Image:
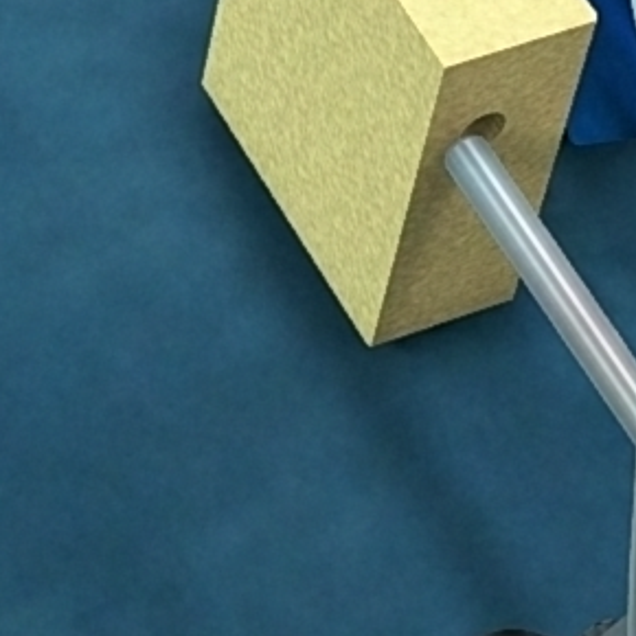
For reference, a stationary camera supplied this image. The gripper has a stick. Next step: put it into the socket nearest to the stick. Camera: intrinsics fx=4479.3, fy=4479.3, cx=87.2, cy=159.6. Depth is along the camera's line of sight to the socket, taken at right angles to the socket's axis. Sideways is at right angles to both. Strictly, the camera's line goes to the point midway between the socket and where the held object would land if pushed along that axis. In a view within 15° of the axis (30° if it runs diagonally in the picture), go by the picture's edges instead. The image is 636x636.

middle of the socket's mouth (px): (482, 131)
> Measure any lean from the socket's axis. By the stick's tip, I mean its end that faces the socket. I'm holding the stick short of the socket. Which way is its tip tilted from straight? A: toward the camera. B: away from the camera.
B
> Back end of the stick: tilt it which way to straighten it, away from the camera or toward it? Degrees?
Away from the camera, 4.2°
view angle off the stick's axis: 55.8 deg
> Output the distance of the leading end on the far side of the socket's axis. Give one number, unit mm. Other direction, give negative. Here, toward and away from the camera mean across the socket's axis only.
-2.4
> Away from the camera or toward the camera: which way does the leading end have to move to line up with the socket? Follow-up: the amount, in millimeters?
2.4 mm away
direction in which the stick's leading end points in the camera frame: [-0.42, -0.69, 0.60]
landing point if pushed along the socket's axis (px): (455, 137)
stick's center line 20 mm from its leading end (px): (539, 262)
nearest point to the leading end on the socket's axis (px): (490, 142)
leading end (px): (462, 149)
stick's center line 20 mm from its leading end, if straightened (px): (542, 267)
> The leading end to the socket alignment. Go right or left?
right
